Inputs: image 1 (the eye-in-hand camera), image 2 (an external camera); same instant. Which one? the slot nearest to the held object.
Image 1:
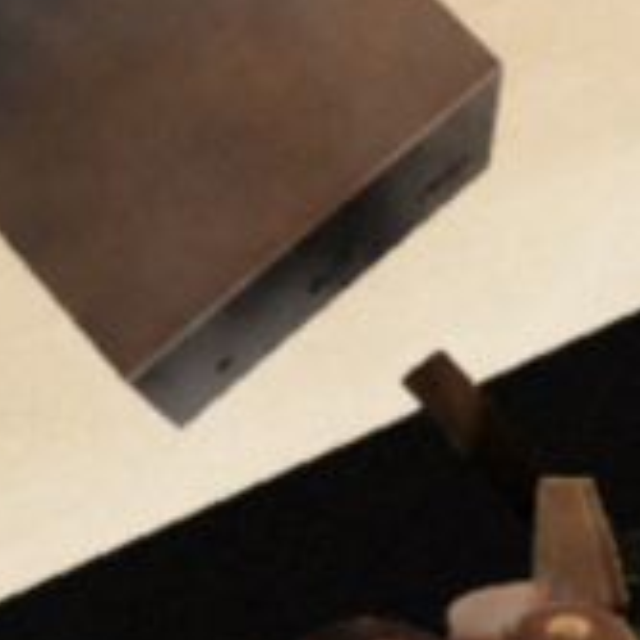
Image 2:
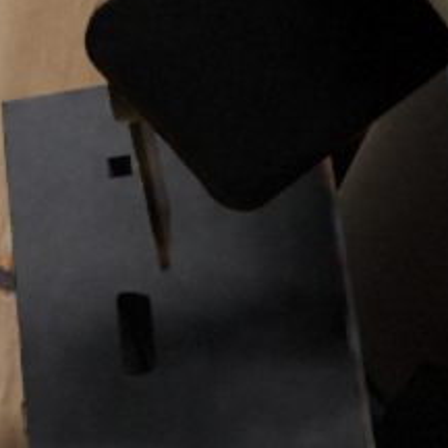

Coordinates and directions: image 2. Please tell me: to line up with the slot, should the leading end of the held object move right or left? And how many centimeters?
left, 0.67 cm

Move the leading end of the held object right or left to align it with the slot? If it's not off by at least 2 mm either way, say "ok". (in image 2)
left

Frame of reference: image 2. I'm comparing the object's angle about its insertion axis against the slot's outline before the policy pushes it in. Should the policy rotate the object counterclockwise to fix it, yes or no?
Yes.

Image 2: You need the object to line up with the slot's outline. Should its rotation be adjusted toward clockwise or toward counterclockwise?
It should be adjusted toward counterclockwise.
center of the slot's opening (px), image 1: x=336, y=269
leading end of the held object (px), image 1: x=419, y=362
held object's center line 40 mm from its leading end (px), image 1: x=615, y=575
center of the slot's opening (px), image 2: x=136, y=332
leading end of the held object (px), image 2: x=166, y=241
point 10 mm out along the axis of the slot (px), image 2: x=121, y=297
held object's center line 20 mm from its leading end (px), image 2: x=149, y=151
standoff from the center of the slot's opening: 1.99 cm
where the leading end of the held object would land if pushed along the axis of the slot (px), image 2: x=191, y=315
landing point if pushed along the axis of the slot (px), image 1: x=327, y=261
